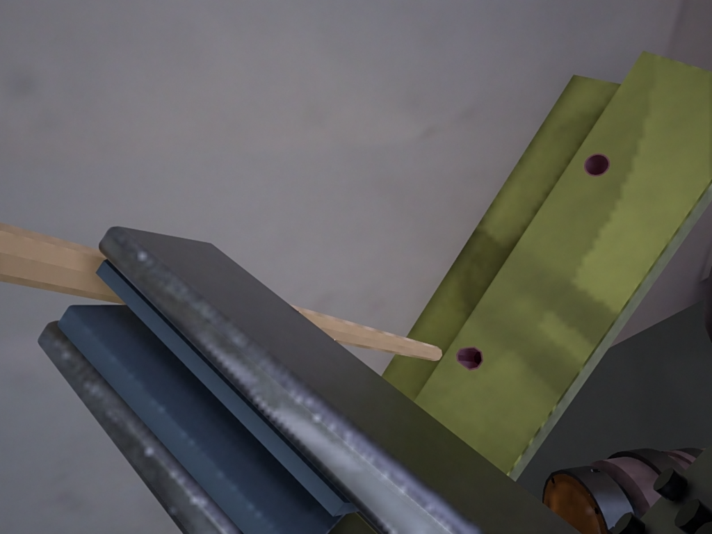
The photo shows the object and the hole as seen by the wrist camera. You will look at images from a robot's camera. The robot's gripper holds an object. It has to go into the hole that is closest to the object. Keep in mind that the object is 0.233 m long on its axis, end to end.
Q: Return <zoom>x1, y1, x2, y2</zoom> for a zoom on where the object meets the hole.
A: <zoom>380, 300, 500, 420</zoom>
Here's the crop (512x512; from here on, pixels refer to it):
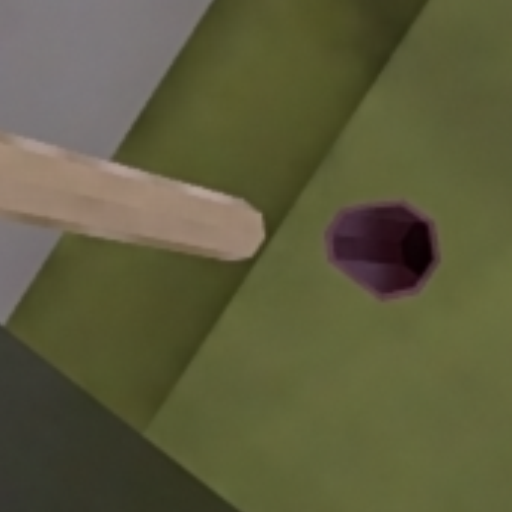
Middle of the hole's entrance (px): [383, 243]
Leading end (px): [232, 226]
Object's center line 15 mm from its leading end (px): [142, 205]
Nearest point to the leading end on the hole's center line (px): [296, 234]
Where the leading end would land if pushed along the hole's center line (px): [323, 236]
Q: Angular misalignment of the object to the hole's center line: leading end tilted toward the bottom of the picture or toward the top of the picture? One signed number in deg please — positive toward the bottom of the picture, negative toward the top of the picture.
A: 3
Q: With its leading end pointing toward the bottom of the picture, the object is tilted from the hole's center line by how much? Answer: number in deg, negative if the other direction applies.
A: 3
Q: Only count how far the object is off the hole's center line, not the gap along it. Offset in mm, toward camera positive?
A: -5.0 mm
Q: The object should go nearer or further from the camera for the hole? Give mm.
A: Nearer, 5.0 mm.
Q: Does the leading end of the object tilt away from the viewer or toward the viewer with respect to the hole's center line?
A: Toward
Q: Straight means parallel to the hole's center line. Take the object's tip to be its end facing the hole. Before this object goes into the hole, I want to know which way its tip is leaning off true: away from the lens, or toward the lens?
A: Toward the lens
